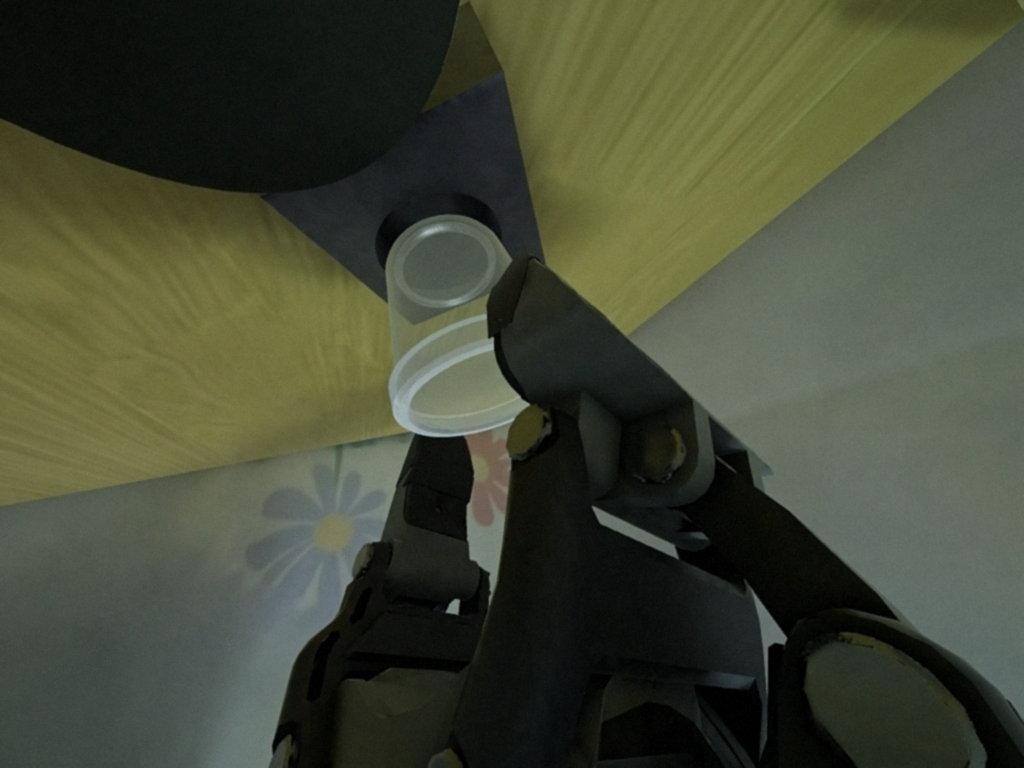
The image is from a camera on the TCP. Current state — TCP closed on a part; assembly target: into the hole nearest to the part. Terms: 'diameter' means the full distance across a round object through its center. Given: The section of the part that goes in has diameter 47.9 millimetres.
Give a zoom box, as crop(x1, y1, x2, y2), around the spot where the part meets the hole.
crop(200, 70, 600, 470)
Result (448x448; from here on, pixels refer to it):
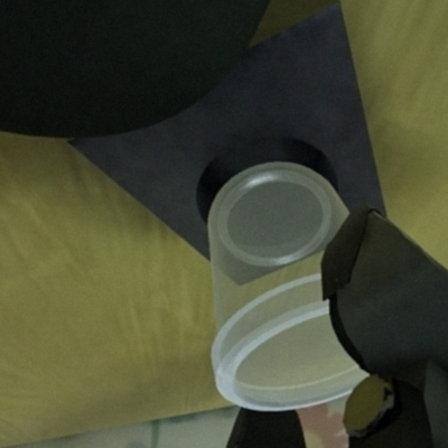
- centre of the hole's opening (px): (271, 200)
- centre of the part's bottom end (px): (275, 220)
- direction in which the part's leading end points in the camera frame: [-0.33, -0.84, 0.43]
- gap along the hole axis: 9 mm
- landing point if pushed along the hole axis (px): (269, 200)
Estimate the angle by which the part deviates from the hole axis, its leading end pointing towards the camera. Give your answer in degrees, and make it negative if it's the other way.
-7.0
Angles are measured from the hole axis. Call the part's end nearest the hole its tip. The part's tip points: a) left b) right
a
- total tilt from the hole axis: 7.4°
